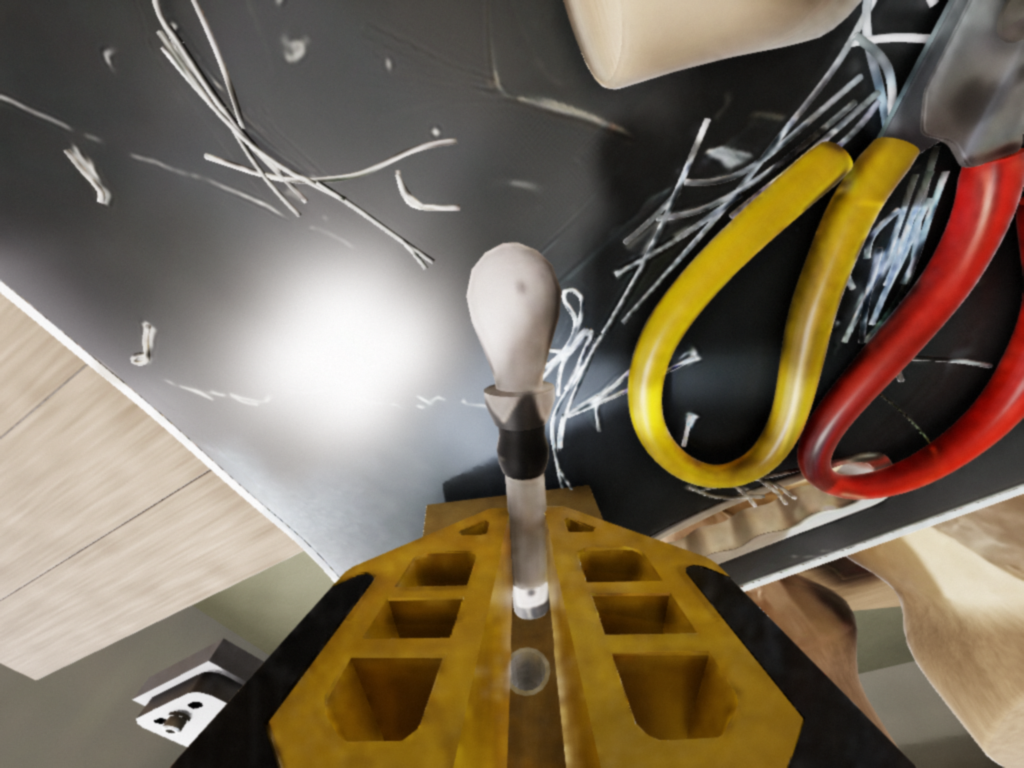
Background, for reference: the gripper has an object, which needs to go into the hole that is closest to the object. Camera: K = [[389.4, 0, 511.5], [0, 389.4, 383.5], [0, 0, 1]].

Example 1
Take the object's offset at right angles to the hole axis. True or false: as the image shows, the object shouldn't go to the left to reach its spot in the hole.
False
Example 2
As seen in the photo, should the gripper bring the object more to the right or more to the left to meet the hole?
It should bring it more to the left.
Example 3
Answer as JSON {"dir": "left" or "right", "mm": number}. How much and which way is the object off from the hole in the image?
{"dir": "right", "mm": 2.4}
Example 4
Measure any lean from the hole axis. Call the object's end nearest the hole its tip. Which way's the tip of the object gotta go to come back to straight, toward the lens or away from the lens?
Away
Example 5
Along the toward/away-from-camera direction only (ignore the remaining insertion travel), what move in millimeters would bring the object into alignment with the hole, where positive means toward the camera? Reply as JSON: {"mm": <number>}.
{"mm": 2.8}
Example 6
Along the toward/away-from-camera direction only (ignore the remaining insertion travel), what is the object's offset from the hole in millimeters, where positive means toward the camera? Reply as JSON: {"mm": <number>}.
{"mm": -2.8}
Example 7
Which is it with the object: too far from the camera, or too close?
Too far from the camera, 2.8 mm.
